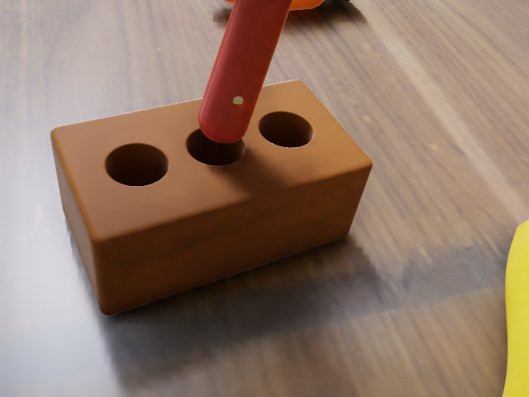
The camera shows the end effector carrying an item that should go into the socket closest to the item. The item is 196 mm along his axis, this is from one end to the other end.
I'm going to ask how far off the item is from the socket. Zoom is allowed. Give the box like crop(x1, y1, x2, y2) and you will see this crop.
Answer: crop(120, 0, 350, 230)
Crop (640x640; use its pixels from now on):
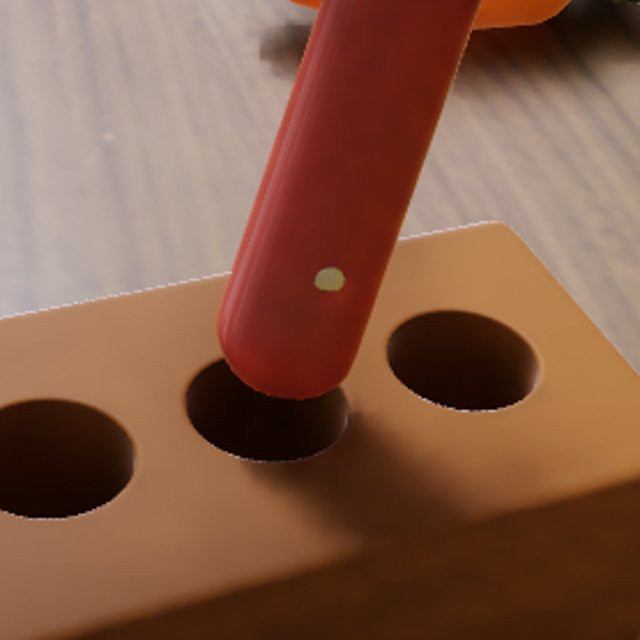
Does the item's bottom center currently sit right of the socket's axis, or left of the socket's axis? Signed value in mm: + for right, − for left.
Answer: 0.2
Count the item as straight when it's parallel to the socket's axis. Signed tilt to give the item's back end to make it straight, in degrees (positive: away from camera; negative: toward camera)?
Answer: -7°
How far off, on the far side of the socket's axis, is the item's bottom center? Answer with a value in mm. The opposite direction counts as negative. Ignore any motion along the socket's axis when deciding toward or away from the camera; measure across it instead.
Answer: -0.3
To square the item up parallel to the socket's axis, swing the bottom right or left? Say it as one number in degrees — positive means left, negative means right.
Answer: -13
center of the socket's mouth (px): (267, 405)
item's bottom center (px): (272, 378)
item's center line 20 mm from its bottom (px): (324, 239)
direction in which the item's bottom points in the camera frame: [-0.35, 0.72, 0.60]
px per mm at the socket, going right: 8.1
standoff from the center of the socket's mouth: 4.8 mm
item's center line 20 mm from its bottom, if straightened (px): (283, 242)
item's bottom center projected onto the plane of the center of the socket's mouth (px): (269, 407)
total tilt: 15°
